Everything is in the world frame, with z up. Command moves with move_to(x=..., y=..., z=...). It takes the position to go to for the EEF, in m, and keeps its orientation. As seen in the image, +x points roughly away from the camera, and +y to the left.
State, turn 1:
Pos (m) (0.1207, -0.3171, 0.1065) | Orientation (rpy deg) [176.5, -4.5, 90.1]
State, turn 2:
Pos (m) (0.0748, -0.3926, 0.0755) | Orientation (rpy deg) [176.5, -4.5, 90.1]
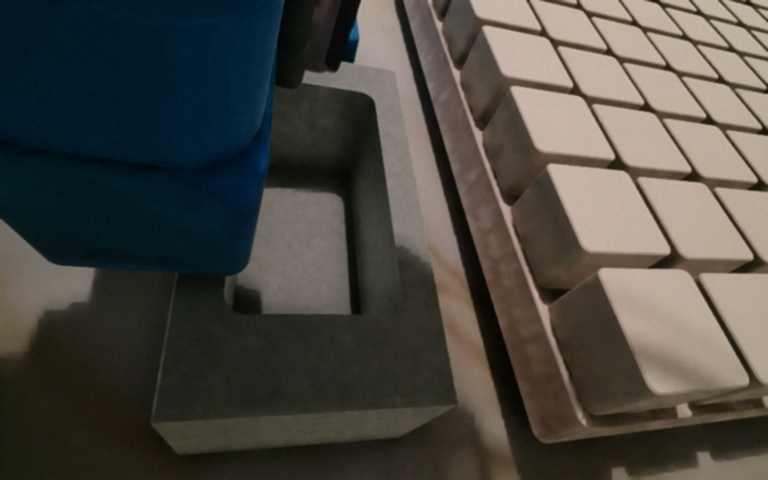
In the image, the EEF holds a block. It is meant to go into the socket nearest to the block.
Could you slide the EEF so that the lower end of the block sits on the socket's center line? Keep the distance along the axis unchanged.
move_to(x=0.0697, y=-0.4213, z=0.0755)

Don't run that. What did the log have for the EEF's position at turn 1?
(0.1207, -0.3171, 0.1065)
